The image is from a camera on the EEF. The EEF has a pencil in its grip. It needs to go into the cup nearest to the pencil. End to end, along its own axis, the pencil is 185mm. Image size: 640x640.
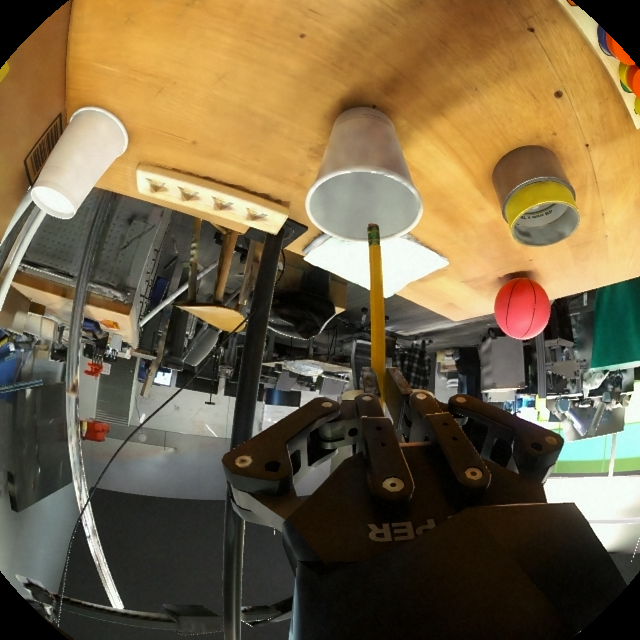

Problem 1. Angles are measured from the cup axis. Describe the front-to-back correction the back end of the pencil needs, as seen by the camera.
Leaning toward the camera
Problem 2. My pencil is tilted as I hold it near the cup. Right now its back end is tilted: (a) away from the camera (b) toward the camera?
a
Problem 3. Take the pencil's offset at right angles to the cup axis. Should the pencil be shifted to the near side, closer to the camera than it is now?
No
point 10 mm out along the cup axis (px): (363,222)
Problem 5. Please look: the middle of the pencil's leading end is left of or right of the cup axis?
right
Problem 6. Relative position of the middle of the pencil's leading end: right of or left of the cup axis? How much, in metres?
right, 0.0068 m
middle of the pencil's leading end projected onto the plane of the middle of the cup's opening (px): (373,208)
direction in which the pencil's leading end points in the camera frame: [0.02, -0.98, 0.20]
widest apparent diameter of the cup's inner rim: 110 px
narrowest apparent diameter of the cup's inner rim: 68 px
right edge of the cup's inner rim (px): (418,214)
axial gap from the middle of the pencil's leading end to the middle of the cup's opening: 0.0144 m
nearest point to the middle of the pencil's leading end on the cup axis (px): (363,227)
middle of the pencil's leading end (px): (373,223)
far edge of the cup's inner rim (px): (363,241)
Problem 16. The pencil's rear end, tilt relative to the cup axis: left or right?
right
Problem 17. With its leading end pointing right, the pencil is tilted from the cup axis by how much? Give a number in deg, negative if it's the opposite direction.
-4
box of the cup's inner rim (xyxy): [309, 172, 419, 241]
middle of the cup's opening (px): (363,211)
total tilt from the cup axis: 7°
